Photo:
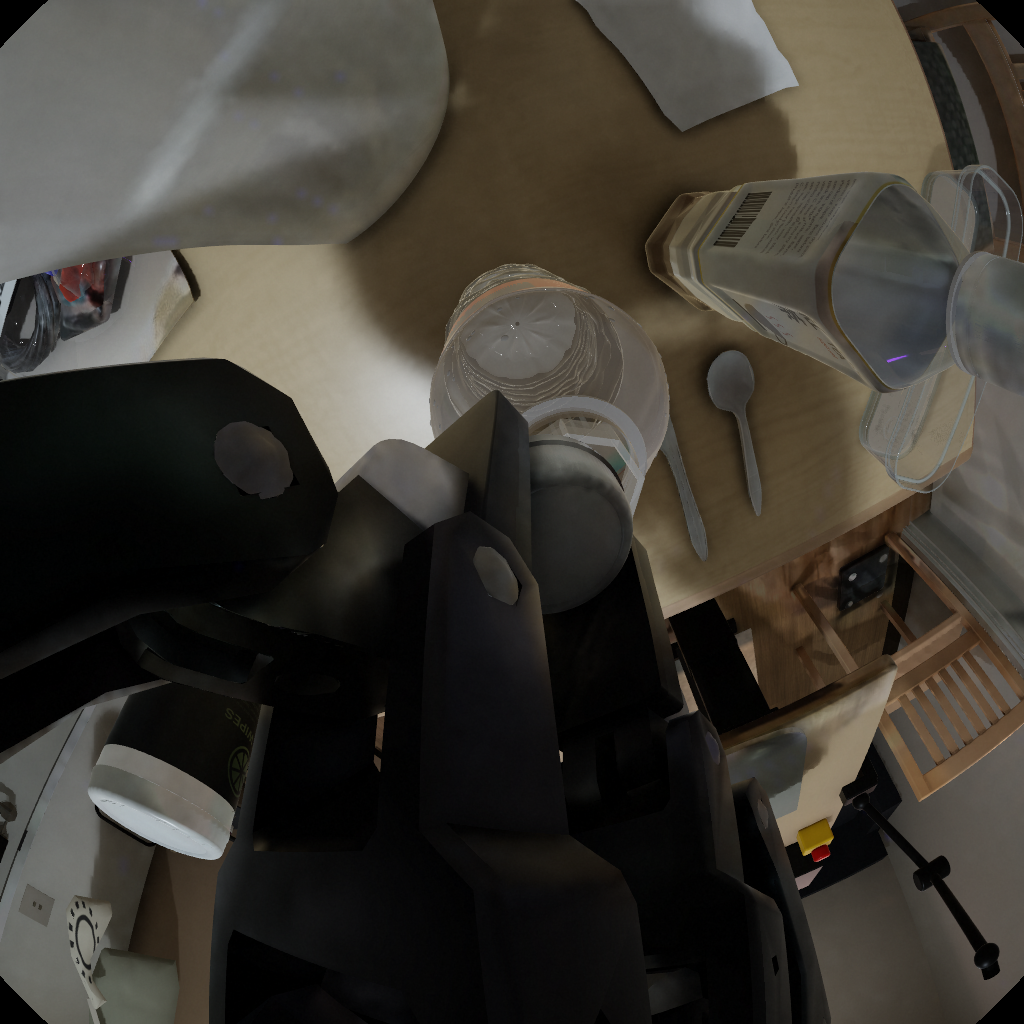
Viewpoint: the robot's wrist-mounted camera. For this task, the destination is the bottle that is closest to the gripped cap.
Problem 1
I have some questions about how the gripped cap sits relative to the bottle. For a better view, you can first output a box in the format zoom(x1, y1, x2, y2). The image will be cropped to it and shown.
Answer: zoom(310, 240, 720, 650)
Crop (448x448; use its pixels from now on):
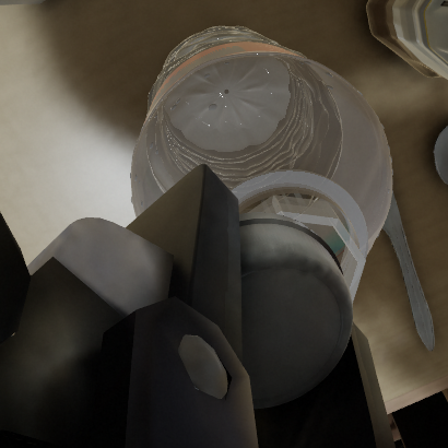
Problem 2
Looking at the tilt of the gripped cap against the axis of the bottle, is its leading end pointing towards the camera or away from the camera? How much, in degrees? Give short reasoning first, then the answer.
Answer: Leading end at (249, 302)
10 mm back along its center line: (267, 333)
If it were straight, that would be at (256, 340)
The difference has a component of 3.7 px towards the camera
At about 5.68 px/mm, that's 3.7 / 5.68 = 0.7 mm
Its rear end leans asin(0.7 / 10) = 4° that way, so its leading end points away from the camera
=> Away, 4 degrees
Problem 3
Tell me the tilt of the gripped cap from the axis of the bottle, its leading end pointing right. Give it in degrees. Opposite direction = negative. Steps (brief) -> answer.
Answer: Leading end at (249, 302)
10 mm back along its center line: (267, 333)
If it were straight, that would be at (256, 340)
The difference has a component of 12.5 px right
At about 7.12 px/mm, that's 12.5 / 7.12 = 1.8 mm
Its rear end leans asin(1.8 / 10) = 10° that way, so its leading end points left
=> -10
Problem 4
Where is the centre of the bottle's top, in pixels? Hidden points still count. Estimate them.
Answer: (294, 278)
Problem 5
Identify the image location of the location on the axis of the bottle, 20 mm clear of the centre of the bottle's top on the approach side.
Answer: (320, 352)
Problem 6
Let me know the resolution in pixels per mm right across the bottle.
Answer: 6.0
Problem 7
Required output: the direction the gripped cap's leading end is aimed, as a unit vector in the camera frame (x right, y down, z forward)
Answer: [-0.20, -0.42, 0.88]
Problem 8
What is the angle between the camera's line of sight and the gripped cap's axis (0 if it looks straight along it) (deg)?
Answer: 30 degrees
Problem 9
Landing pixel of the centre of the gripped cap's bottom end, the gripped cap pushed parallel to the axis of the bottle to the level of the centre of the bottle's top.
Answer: (246, 286)
